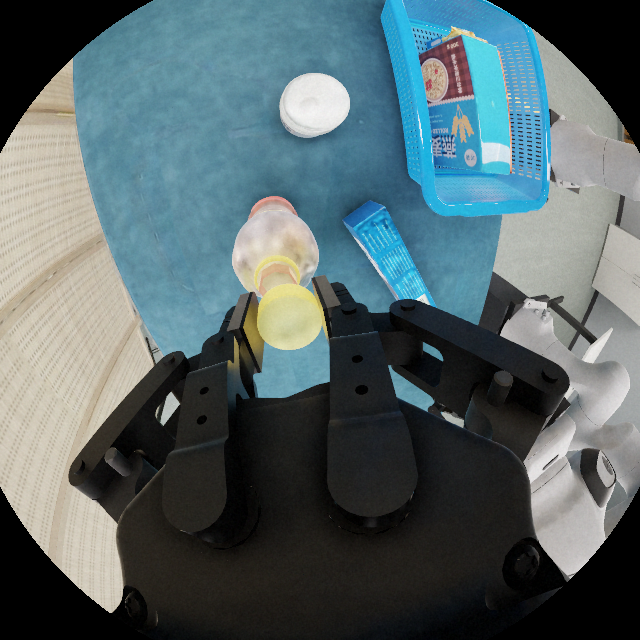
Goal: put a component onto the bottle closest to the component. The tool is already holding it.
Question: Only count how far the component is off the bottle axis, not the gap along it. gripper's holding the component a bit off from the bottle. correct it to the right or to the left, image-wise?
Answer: to the left
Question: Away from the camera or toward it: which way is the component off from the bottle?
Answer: toward
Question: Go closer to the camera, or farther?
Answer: Farther.
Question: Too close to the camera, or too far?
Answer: Too close.
